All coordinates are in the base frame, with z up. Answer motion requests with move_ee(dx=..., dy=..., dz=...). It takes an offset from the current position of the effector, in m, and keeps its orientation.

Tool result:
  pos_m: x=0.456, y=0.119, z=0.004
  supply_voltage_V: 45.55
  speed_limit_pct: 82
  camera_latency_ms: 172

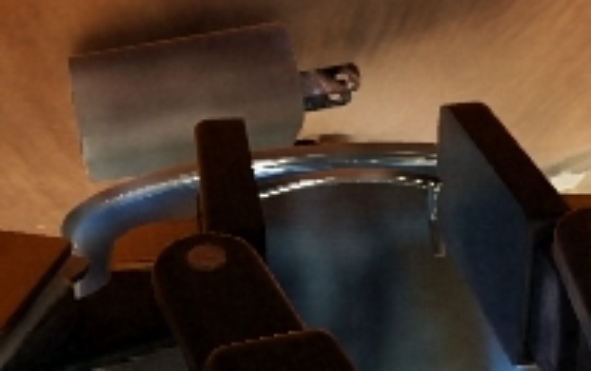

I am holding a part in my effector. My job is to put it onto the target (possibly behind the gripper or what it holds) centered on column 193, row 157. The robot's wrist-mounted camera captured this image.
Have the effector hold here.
move_ee(dx=0.000, dy=0.000, dz=0.000)
